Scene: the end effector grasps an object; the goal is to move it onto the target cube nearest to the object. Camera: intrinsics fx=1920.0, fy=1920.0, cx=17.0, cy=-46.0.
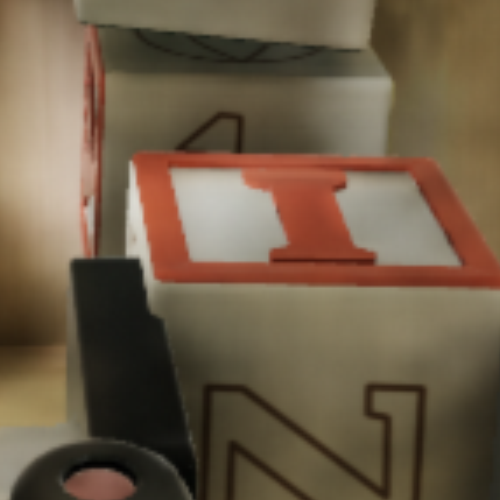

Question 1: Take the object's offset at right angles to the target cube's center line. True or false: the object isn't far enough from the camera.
False

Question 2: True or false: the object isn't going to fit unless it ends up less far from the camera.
True

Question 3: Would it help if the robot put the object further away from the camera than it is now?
No

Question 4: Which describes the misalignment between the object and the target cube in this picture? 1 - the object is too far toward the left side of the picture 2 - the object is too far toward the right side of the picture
2

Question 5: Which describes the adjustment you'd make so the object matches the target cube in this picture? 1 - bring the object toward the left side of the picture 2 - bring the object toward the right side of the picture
1
